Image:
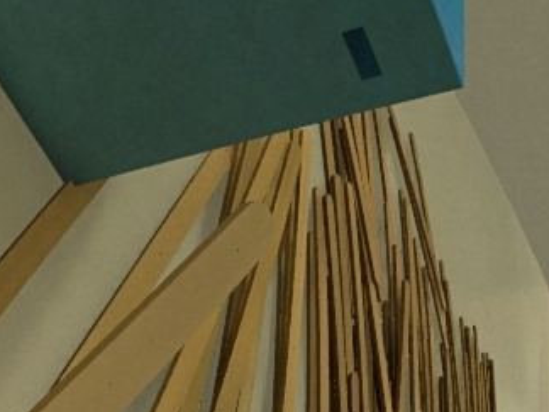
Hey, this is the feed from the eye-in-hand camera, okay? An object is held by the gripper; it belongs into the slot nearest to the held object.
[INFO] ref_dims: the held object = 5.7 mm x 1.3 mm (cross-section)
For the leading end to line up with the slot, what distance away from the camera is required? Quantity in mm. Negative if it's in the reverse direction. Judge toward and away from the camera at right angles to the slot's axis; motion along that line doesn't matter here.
-8.0

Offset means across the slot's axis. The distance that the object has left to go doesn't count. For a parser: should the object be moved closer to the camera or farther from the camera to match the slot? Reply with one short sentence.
It should be moved closer to the camera.

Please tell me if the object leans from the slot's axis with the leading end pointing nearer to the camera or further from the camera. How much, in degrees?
2.6 deg further

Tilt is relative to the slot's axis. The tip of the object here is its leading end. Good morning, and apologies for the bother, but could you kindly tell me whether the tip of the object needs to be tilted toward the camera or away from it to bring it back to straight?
Toward

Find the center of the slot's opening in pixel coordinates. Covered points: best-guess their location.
x=362, y=53

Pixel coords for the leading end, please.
x=266, y=214

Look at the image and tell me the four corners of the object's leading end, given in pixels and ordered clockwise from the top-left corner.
x=254, y=195, x=264, y=194, x=278, y=233, x=268, y=234

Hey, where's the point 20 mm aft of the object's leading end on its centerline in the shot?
x=165, y=321

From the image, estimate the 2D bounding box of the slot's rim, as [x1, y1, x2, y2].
[341, 26, 382, 80]

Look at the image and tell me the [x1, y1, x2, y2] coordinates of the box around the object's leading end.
[254, 194, 278, 234]

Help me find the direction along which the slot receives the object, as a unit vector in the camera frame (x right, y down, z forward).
[0.35, -0.63, 0.69]

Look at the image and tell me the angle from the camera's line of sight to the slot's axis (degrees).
27.2

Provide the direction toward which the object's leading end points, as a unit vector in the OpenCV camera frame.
[0.56, -0.50, 0.66]

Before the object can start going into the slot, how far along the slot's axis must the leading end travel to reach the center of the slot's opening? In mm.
27.7 mm

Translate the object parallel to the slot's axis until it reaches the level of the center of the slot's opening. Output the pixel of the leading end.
x=313, y=91
